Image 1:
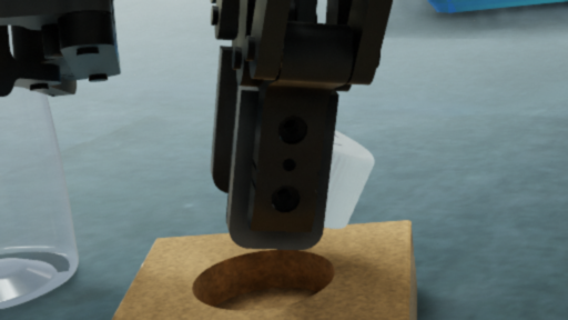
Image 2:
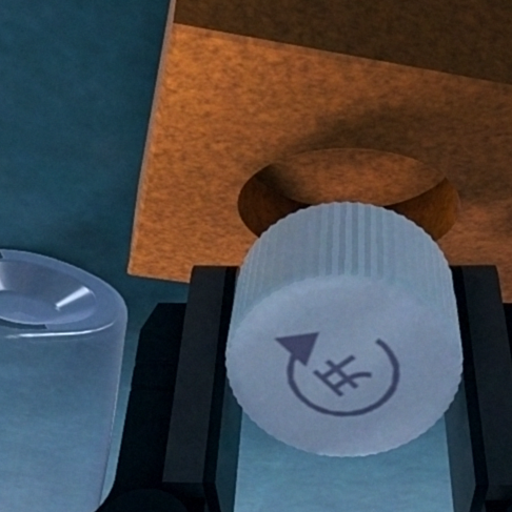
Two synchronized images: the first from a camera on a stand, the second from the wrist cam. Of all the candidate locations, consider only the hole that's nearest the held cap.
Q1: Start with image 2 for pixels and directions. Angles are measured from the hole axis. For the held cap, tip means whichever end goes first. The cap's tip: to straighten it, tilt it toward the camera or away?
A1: Toward, by 31°.
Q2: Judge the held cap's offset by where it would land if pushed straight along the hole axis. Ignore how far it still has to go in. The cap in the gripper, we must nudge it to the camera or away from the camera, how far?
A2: Away from the camera, 8.8 mm.
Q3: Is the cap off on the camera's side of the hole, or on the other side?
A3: the camera's side
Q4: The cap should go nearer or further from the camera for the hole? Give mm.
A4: Further, 8.8 mm.
